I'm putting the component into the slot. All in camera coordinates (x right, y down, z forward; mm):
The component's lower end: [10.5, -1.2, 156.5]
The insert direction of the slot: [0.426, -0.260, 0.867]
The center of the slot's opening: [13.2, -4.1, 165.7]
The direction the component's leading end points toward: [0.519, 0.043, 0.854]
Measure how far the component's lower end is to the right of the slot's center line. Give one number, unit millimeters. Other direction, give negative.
+1.7
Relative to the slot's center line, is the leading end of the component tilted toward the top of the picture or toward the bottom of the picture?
Down
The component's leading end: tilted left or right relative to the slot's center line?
Right
